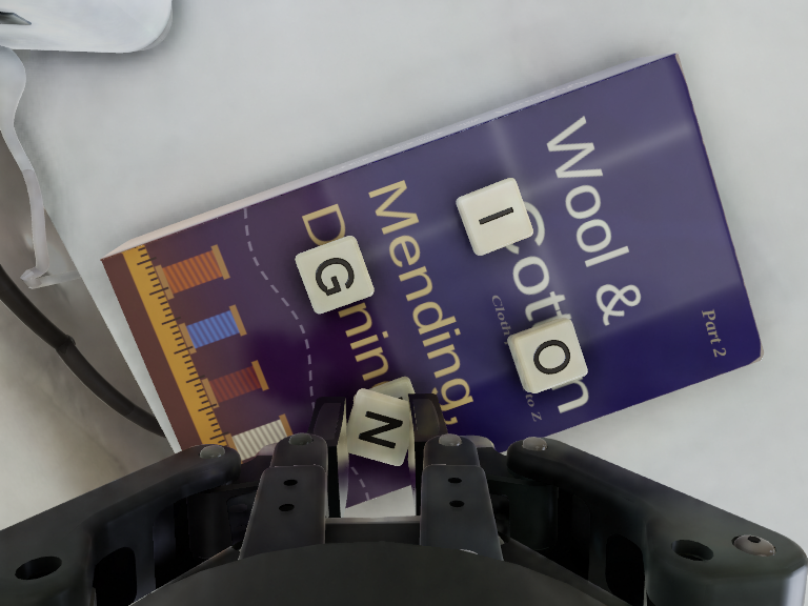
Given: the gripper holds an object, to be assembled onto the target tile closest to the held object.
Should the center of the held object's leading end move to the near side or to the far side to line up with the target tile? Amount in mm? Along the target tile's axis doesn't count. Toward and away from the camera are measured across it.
0 mm
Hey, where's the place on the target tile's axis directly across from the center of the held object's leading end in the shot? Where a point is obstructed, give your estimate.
[391, 426]
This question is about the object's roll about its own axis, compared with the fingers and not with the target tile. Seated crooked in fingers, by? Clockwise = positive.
+18°
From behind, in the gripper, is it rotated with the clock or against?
with
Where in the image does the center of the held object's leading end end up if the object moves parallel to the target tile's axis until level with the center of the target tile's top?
[380, 414]
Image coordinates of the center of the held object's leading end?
[380, 425]
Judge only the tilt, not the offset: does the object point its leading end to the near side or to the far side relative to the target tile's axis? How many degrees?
1 deg to the near side
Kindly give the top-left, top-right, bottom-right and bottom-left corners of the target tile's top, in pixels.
[351, 398], [408, 377], [429, 432], [372, 453]
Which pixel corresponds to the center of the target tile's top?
[390, 415]
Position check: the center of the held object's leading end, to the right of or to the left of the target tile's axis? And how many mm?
3 mm left
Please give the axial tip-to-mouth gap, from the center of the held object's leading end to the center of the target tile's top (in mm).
10
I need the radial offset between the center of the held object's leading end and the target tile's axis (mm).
3
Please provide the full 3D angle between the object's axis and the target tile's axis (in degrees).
1
